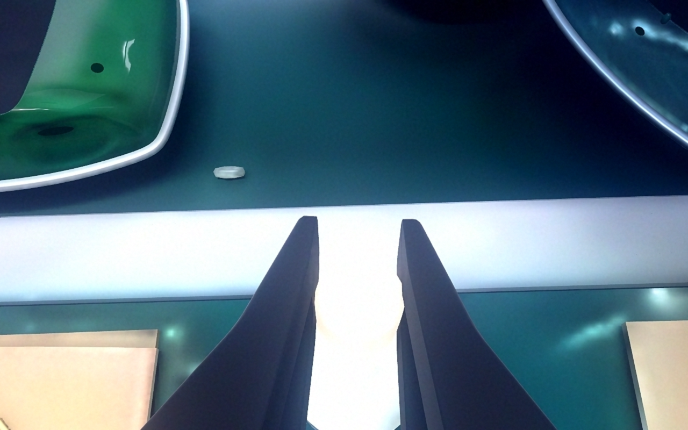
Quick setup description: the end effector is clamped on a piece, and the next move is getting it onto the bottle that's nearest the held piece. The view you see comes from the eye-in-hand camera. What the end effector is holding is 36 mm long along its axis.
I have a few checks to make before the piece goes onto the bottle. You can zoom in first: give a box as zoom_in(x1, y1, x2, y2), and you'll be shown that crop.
zoom_in(280, 210, 500, 430)
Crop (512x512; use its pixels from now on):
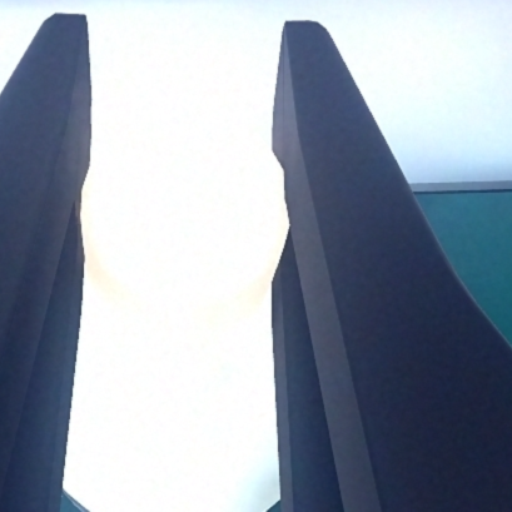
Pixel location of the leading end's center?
(179, 254)
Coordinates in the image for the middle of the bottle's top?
(179, 312)
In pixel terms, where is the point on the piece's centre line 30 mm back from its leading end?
(179, 157)
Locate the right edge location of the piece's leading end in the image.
(274, 253)
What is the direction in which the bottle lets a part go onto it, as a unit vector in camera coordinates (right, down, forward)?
[0.02, 0.43, 0.90]
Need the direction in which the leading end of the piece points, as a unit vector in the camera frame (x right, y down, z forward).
[0.02, 0.40, 0.92]
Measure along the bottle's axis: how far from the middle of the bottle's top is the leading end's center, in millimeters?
Can't tell exactly when looking along the axis: roughly 25 to 42 mm. A look from the side would help.
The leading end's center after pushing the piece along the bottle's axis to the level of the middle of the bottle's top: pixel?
(180, 343)
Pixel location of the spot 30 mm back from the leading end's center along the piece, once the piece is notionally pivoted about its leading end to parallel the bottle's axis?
(178, 139)
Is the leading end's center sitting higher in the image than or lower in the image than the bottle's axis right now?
Lower
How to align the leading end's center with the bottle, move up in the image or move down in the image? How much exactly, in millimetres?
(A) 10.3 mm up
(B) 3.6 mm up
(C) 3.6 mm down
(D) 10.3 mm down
B
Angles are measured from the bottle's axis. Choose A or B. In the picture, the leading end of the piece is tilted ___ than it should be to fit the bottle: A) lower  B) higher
B
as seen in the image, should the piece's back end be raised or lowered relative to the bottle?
it should be raised.
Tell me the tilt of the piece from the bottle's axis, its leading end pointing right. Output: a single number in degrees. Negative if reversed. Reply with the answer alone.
0
